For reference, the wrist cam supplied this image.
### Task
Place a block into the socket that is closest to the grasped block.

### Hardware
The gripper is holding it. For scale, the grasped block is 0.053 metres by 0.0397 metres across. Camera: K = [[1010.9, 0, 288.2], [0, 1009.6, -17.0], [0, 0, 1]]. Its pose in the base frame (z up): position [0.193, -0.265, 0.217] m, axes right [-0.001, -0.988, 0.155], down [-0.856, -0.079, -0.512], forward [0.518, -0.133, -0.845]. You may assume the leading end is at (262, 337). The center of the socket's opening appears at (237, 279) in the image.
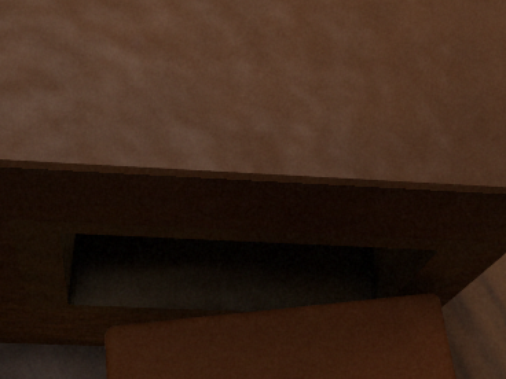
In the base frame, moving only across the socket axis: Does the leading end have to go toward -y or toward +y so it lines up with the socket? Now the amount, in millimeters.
+y, 6.2 mm

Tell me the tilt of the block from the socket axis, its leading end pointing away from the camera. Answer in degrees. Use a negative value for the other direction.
+1

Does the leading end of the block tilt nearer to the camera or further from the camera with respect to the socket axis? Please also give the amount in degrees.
further, 1°

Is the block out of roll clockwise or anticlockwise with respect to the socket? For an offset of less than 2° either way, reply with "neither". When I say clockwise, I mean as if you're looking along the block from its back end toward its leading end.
neither

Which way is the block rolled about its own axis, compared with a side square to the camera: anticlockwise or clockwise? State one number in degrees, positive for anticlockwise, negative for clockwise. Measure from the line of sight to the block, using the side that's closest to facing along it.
-9

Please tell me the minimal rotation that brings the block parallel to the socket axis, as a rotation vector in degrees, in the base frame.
[0, -1, -8]

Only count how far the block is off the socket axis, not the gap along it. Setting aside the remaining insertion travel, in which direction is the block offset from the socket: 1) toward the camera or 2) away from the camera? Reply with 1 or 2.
2

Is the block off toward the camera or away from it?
away

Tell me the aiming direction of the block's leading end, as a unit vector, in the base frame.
[0.99, 0.13, -0.03]

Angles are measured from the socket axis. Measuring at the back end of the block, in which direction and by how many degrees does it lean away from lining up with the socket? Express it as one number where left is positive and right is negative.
-8°

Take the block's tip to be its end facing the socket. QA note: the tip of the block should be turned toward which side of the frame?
Right

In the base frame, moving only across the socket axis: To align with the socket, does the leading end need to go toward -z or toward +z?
+z

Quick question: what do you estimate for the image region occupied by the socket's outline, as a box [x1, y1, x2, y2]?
[59, 232, 439, 315]

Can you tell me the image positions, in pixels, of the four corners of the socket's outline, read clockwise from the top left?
(59, 232), (439, 250), (375, 315), (68, 304)

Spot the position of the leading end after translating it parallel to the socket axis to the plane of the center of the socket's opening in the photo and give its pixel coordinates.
(262, 306)
